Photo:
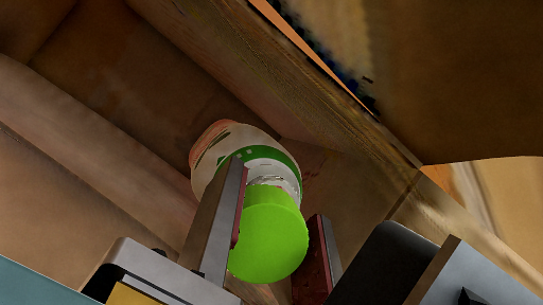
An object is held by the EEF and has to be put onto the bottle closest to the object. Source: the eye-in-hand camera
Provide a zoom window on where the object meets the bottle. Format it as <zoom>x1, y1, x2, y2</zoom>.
<zoom>160, 115, 350, 305</zoom>
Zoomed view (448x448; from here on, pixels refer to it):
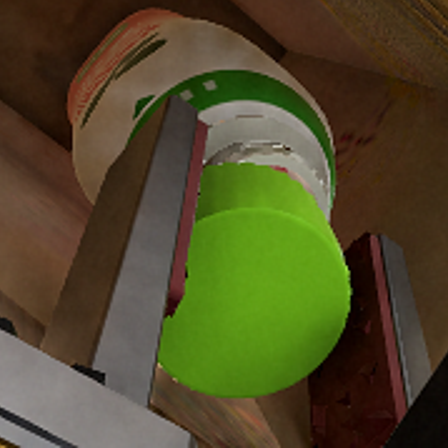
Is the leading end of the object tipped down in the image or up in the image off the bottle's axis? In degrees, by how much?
Up, 8°
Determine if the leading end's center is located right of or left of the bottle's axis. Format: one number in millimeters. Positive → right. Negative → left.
-11
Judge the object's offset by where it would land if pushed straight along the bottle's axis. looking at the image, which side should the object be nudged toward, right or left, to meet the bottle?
right
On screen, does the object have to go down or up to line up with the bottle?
Down
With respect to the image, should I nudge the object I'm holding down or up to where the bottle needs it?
down
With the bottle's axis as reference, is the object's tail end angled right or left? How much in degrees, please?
Left, 5°
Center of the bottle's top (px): x=266, y=219
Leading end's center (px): x=233, y=255
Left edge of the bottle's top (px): x=199, y=223
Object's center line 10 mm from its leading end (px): x=241, y=285
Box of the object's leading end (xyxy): [132, 161, 331, 344]
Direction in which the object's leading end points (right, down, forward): [-0.15, -0.25, 0.96]
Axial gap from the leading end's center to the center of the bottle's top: 23 mm
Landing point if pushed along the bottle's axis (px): x=207, y=216
